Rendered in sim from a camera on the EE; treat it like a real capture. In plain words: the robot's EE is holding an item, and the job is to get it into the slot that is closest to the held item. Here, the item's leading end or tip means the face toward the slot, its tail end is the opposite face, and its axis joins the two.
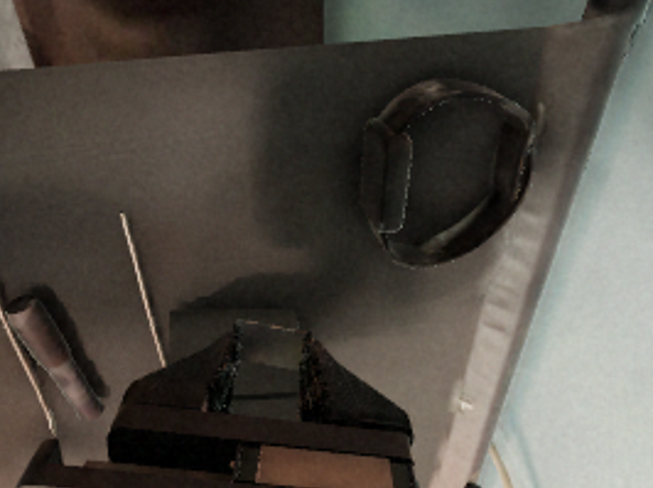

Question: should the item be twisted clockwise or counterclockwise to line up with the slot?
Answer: counterclockwise
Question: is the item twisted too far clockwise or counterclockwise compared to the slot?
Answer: clockwise
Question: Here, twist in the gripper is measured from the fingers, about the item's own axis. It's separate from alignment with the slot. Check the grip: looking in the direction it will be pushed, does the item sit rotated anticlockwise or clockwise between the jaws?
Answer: It sits rotated clockwise between the jaws.
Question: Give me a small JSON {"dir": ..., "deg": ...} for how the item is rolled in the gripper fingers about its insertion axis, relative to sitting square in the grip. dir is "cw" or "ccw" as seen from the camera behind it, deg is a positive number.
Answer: {"dir": "cw", "deg": 7}
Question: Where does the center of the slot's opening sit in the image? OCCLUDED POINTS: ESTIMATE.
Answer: x=265, y=396
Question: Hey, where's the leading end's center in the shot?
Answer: x=268, y=364
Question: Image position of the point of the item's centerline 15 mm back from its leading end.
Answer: x=272, y=335
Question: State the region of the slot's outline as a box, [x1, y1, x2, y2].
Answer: [227, 392, 302, 401]
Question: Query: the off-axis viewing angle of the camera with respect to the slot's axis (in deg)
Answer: 44
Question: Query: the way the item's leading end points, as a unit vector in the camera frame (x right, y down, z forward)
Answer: [-0.11, 0.78, 0.62]
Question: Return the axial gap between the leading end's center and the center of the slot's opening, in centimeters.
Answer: 1.88
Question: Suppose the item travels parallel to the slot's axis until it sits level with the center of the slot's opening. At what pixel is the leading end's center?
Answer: x=264, y=397
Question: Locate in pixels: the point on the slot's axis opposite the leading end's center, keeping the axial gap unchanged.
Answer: x=269, y=364
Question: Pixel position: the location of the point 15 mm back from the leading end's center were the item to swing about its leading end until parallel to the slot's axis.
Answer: x=272, y=336
